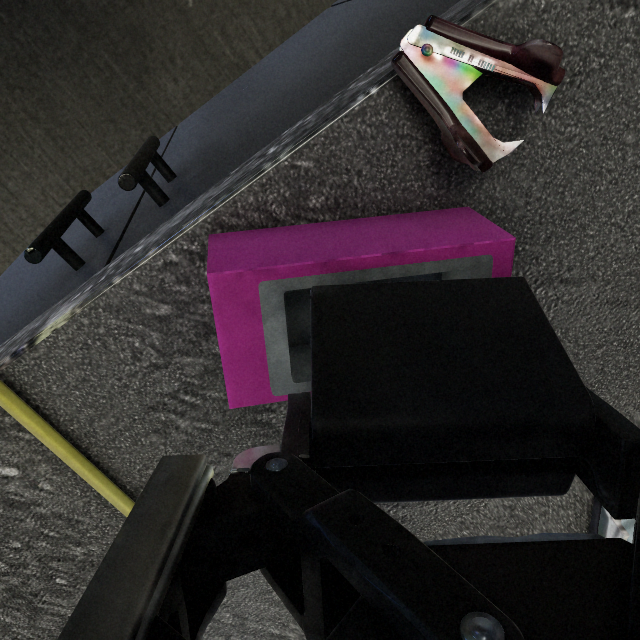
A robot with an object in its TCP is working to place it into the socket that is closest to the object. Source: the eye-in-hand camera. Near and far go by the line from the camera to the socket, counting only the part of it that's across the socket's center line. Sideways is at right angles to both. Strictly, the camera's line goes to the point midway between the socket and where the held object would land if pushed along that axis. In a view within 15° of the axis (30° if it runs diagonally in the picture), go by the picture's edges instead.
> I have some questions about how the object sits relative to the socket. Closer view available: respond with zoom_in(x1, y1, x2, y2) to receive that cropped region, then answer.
zoom_in(230, 140, 610, 520)
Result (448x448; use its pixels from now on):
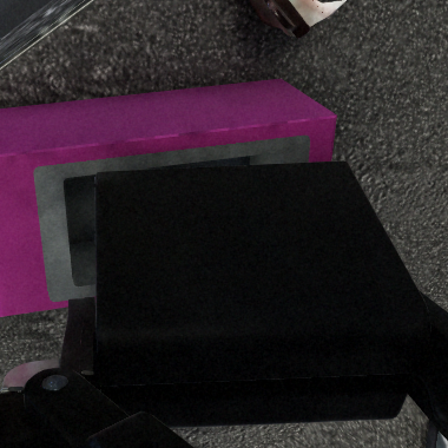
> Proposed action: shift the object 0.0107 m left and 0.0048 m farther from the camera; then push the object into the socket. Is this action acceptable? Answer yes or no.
No. Swing the object's rear end 13 degrees right and 6 degrees closer to the camera, pivoting on its leading end. Then make that move, and slide it straight in.
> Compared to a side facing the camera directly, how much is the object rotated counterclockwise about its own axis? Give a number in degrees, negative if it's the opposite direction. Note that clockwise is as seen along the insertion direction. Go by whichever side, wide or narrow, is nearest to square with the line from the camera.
-15
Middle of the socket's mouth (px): [176, 221]
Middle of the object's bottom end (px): [216, 220]
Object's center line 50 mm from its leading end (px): [250, 355]
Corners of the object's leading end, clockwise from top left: [94, 171], [349, 159], [324, 263], [100, 273]
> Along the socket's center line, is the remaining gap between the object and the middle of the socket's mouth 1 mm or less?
No
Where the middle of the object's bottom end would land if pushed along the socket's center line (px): [198, 193]
